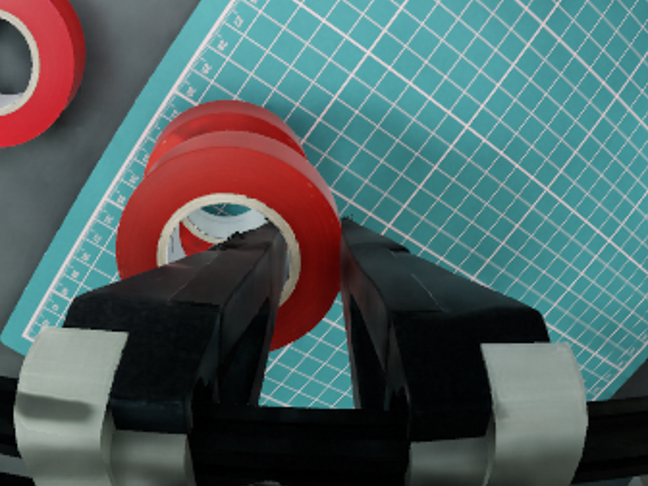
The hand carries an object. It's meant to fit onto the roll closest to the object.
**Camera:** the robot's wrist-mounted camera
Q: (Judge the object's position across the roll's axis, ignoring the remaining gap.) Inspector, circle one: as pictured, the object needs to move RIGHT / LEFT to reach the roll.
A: Left

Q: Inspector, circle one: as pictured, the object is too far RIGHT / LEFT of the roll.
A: Right

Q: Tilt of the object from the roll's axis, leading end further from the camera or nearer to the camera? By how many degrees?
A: 6° further

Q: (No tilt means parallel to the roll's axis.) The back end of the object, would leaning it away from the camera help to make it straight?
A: Yes
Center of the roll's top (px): x=227, y=198
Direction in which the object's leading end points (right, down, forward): [0.00, -0.26, 0.97]

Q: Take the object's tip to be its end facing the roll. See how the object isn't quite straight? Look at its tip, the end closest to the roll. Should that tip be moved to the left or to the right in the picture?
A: Left
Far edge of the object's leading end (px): x=239, y=325
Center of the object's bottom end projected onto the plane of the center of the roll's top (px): x=232, y=181
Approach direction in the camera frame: [-0.11, -0.35, 0.93]
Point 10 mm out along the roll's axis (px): x=228, y=211

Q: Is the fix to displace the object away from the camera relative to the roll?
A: Yes
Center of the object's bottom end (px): x=235, y=233
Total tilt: 8°
